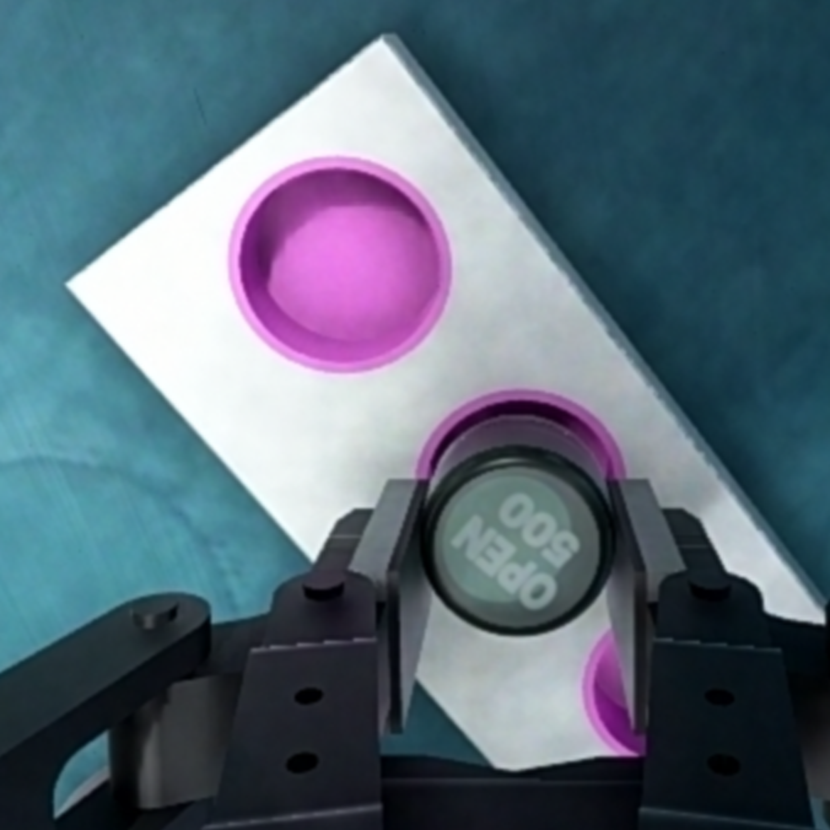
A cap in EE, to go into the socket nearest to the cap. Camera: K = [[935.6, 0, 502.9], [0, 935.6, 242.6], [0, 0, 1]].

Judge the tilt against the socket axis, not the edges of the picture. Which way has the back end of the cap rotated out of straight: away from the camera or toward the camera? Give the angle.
Toward the camera, 8°
